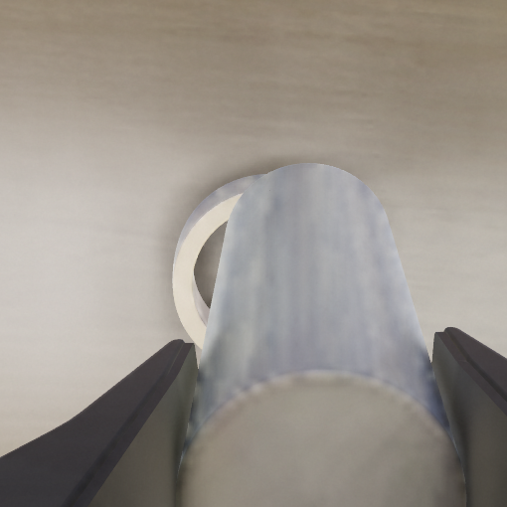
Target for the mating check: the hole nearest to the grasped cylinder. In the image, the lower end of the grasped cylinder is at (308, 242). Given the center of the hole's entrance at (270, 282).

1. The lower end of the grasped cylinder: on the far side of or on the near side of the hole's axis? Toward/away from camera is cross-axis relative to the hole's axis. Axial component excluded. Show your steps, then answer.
Leading end at (308, 242), hole at (270, 282)
Gap along the axis ≈ 35.8 mm
Pushed straight in, it lands at (293, 196)
Its miss has a component of 78.2 px to the near side
Scale that way ≈ 4.65 px/mm
Offset = 78.2 / 4.65 = 16.8 mm
=> Near side
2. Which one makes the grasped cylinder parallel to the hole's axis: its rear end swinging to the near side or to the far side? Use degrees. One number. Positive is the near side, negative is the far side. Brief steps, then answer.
If it were straight, the grasped cylinder would be seen about 16° from end-on
It's seen about 17° from end-on
Its rear end leans 17 - 16 = 1° to the far side, so its leading end points to the near side
=> 1
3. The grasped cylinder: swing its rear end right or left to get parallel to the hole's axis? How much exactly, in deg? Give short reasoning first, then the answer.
Leading end at (308, 242)
50 mm back along its center line: (315, 355)
If it were straight, that would be at (341, 342)
The difference has a component of 28.4 px left
At about 7.5 px/mm, that's 28.4 / 7.5 = 3.8 mm
Its rear end leans asin(3.8 / 50) = 4° that way, so its leading end points right
=> Right, 4°
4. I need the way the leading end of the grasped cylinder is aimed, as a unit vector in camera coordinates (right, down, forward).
[-0.05, -0.19, 0.98]
